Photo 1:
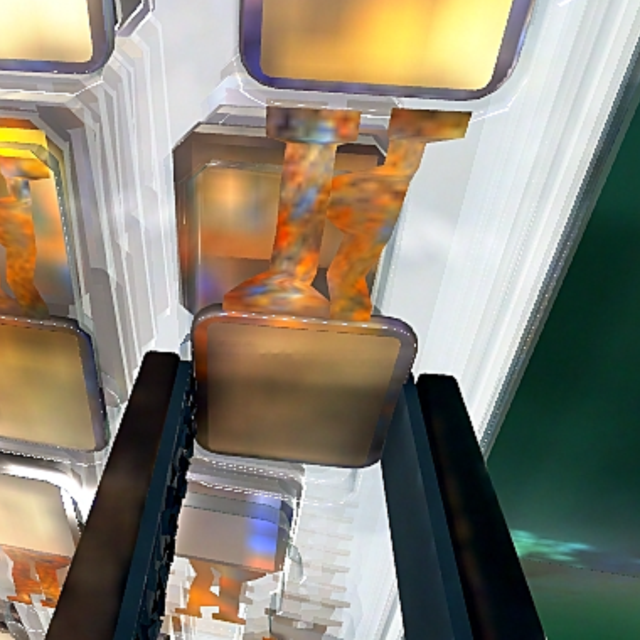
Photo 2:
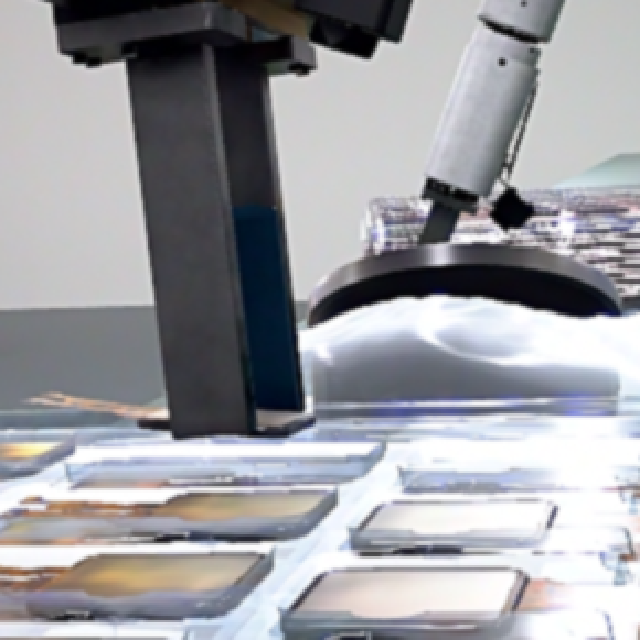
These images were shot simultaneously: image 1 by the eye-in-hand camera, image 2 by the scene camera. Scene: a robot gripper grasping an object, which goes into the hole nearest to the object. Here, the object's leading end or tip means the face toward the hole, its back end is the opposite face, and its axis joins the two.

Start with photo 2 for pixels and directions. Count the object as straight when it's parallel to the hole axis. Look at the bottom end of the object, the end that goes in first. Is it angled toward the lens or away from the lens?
toward

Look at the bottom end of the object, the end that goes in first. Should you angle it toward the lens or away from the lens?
away

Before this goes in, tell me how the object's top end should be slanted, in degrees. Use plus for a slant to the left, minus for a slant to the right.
+6°

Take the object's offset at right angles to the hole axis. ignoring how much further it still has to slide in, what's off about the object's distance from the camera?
it's too far

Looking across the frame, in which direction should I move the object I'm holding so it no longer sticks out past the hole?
To the left.

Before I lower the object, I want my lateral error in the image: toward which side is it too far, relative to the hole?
The right.

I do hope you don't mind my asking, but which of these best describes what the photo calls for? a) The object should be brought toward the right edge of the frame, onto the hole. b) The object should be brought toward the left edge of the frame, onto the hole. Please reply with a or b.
b
